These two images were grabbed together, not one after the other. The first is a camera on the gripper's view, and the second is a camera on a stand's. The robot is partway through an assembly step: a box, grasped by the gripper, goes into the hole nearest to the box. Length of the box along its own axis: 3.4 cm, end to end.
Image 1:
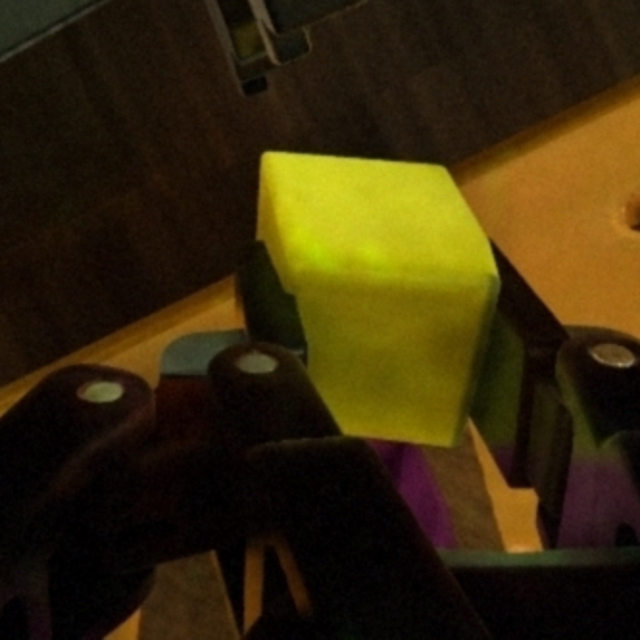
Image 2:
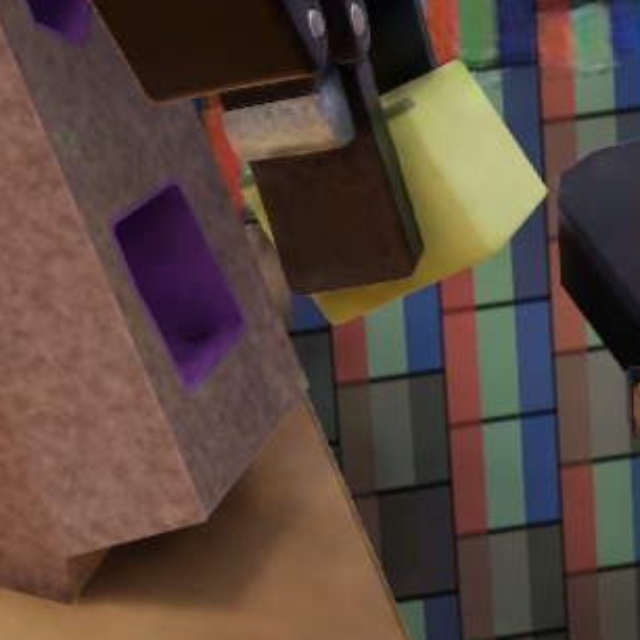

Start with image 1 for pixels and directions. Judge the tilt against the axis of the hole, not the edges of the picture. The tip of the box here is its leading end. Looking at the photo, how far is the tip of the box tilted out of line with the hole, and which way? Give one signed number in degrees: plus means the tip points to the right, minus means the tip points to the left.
-3°

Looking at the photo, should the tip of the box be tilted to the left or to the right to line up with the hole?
To the right.

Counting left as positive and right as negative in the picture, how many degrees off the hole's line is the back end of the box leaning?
-3°

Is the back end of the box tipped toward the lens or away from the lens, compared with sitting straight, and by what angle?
Toward the lens, 8°

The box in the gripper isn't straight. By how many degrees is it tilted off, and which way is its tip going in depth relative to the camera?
8°, tip away from the camera

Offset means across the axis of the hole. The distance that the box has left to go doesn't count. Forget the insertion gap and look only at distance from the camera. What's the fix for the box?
Move it away from the camera.

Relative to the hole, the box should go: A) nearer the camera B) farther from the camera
B
